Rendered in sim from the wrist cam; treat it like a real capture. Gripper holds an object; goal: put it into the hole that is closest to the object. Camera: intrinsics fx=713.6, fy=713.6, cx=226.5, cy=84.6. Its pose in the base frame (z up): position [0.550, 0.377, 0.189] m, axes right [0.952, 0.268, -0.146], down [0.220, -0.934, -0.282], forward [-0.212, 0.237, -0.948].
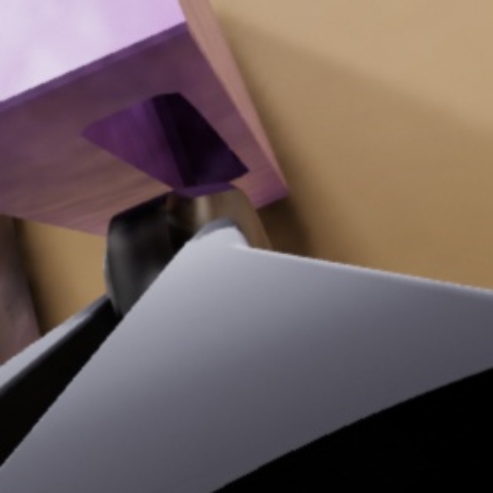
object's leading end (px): (180,194)
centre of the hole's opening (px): (185,157)
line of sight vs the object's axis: 87°
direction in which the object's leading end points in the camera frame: [-0.39, -0.91, 0.16]
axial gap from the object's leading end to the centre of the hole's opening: 0.5 cm
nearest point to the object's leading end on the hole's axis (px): (196,185)
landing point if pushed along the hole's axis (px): (170,165)

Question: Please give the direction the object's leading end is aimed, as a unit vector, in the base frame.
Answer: [-0.61, 0.78, 0.16]

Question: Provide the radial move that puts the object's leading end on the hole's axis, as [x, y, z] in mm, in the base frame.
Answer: [2.3, 1.7, 1.2]

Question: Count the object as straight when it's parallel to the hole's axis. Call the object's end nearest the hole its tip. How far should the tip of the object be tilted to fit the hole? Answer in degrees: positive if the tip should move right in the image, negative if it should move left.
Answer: +2°

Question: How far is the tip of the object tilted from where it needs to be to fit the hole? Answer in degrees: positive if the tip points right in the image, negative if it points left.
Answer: -2°

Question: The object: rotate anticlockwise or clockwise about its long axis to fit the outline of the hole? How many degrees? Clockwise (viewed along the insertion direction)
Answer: clockwise, 4°

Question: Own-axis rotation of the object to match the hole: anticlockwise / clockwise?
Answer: clockwise

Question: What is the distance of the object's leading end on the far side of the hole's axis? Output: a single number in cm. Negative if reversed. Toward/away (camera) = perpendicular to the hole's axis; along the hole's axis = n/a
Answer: 0.2

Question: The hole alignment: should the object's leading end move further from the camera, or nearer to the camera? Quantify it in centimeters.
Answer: nearer, 0.2 cm

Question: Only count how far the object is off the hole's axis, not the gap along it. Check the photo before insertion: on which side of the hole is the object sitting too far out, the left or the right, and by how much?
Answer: The left, 3 mm

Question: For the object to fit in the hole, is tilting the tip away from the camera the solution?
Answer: Yes

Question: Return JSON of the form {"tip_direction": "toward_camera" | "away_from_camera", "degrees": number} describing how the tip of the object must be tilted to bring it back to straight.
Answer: {"tip_direction": "away_from_camera", "degrees": 9}

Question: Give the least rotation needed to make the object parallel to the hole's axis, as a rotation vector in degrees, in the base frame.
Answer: [-7, -6, -1]

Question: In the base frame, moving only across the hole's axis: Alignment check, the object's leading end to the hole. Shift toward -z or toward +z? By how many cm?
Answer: +z, 0.1 cm
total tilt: 9°
